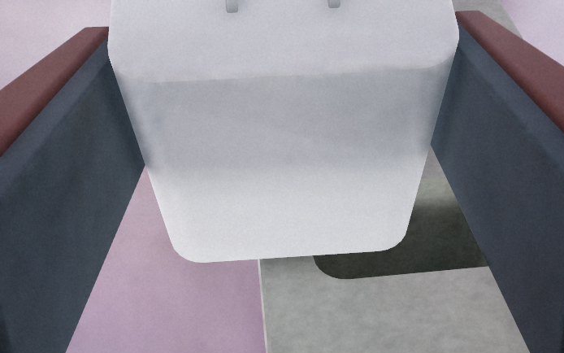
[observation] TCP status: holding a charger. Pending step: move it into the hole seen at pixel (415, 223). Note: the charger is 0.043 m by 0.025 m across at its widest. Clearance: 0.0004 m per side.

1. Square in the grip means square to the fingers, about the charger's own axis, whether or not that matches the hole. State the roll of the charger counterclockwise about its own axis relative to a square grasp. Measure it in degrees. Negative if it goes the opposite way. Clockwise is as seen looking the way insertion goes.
2
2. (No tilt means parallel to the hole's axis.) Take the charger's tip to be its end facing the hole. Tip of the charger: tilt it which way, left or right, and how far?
2° to the right
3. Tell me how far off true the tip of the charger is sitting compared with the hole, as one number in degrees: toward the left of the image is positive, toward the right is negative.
2°
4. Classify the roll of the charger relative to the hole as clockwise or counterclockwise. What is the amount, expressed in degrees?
2° clockwise
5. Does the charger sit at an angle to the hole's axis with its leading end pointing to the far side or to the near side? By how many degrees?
15° to the far side
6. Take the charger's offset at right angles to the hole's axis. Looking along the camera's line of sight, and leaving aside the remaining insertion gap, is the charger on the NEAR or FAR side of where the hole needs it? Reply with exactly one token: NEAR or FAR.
NEAR
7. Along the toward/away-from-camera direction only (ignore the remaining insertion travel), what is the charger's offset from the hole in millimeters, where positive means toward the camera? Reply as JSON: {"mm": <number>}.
{"mm": 8.1}
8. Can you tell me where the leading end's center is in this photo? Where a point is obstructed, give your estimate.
(287, 199)
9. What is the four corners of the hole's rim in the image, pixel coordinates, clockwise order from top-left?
(302, 188), (499, 172), (539, 261), (317, 282)
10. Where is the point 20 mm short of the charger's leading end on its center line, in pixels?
(286, 136)
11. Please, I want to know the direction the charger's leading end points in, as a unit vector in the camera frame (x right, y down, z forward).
[-0.02, 0.51, 0.86]
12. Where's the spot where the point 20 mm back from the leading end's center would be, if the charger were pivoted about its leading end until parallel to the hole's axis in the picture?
(285, 114)
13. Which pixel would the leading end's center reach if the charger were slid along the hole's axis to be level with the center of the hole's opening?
(288, 244)
